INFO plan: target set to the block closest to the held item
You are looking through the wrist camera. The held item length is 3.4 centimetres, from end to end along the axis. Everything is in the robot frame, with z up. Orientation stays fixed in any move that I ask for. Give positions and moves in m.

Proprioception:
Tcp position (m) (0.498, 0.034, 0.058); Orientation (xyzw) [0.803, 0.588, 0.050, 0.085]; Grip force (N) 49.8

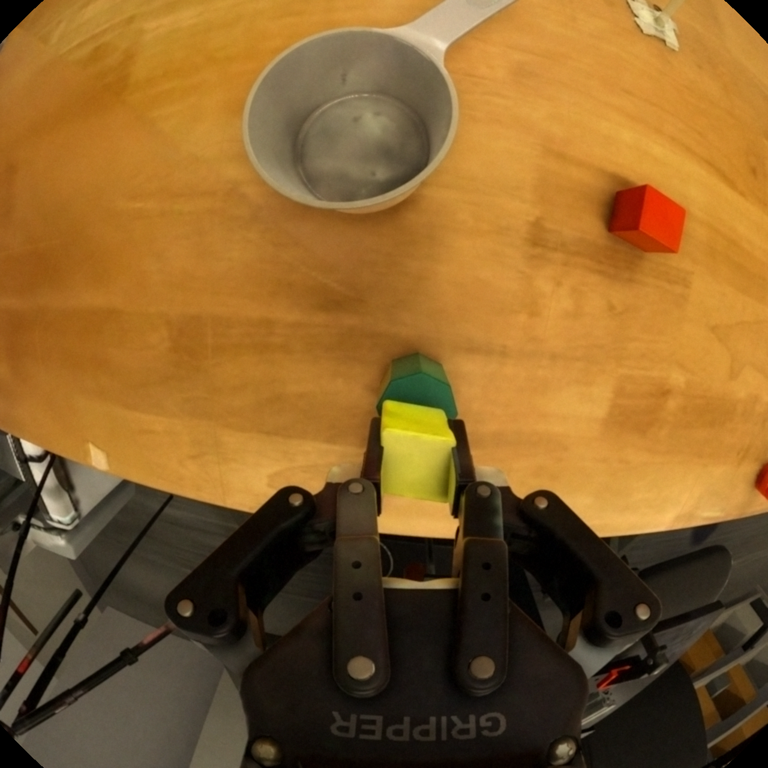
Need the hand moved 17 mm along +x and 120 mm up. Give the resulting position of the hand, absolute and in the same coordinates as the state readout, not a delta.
(0.515, 0.034, 0.178)
